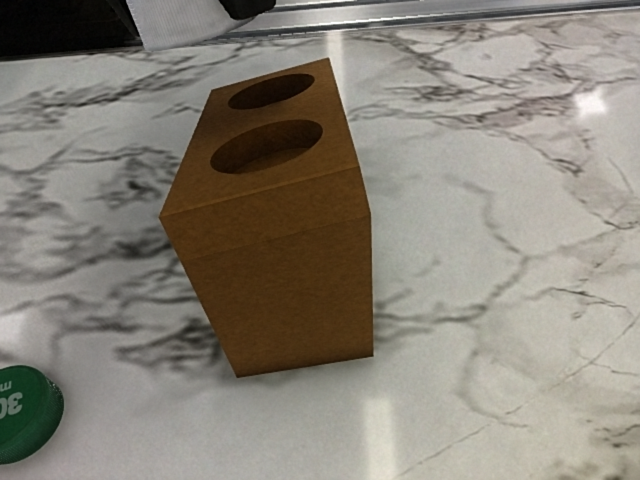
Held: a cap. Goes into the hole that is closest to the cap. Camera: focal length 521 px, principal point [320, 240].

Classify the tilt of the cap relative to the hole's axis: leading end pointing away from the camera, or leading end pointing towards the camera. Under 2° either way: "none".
none
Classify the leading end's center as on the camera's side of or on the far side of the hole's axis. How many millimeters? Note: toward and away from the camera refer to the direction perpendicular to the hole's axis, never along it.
12.1 mm to the far side
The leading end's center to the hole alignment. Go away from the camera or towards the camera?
Towards
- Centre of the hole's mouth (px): [266, 144]
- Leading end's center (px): [201, 31]
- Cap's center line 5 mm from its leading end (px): [194, 11]
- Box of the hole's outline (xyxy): [210, 119, 322, 173]
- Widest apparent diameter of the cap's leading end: 117 px
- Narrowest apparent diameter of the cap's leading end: 18 px
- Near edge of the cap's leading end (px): [203, 40]
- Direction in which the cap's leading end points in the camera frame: [0.24, 0.81, 0.53]
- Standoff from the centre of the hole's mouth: 30.4 mm
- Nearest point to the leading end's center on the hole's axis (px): [228, 31]
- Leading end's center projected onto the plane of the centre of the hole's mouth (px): [240, 137]
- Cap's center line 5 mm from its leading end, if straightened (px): [194, 11]
